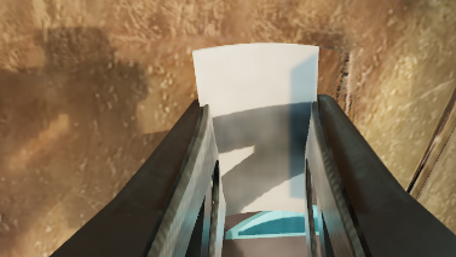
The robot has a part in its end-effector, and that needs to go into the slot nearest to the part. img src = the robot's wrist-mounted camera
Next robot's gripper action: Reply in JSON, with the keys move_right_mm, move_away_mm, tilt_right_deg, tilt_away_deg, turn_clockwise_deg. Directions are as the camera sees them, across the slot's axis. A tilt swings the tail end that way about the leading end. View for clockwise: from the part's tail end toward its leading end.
{"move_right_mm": 7.8, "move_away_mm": 0.6, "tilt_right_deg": 0, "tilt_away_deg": 6, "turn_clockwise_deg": 0}
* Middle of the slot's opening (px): (296, 219)
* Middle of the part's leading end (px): (263, 212)
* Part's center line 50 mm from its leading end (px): (256, 46)
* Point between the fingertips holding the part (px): (259, 123)
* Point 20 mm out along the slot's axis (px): (296, 156)
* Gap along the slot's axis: 3.2 mm
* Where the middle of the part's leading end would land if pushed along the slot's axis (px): (263, 222)
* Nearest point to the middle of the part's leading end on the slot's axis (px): (296, 209)
